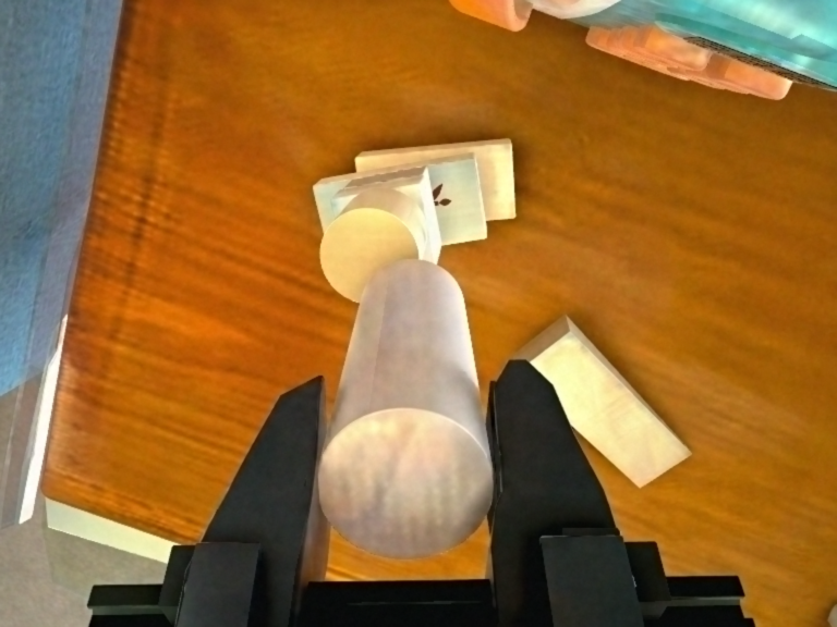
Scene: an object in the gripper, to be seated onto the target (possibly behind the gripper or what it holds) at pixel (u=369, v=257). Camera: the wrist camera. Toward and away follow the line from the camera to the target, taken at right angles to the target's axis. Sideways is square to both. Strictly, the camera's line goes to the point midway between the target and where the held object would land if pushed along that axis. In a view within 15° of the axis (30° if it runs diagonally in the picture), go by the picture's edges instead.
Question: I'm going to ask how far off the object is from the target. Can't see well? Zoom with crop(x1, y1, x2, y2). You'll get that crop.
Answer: crop(160, 167, 620, 627)
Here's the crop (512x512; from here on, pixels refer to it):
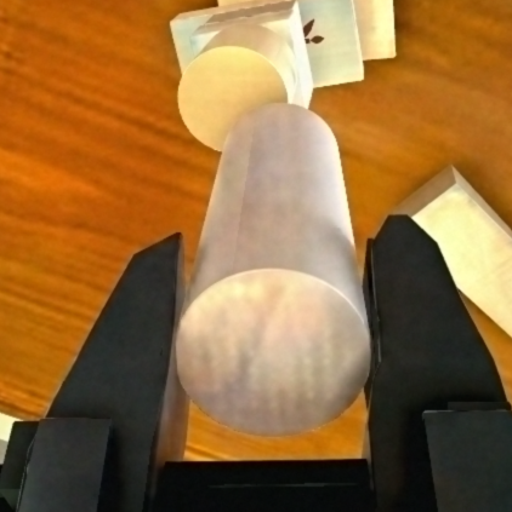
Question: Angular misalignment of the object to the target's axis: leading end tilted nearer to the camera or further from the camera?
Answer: further
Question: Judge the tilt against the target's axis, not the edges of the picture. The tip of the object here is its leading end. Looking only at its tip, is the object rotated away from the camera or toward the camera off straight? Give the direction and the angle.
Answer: Away from the camera, 3°
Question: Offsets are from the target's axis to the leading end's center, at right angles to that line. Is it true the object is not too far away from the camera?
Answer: No
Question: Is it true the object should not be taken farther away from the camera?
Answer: Yes
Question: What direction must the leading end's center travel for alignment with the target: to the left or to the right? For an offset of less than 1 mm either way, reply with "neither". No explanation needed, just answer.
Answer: left
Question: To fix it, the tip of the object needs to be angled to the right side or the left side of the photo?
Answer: It needs to be angled to the right side.
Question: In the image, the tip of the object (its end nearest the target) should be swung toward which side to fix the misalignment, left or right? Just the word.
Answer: right
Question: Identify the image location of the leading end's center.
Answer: [280, 158]
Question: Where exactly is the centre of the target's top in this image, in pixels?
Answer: [232, 101]
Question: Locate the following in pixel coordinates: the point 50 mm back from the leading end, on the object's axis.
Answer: [277, 244]
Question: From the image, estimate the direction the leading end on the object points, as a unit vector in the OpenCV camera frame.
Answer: [0.01, -0.35, 0.94]
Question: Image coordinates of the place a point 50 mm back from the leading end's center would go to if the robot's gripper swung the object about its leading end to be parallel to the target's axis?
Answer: [256, 248]
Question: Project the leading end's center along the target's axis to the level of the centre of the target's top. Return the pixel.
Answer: [283, 147]
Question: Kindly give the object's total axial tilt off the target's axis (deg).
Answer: 5°
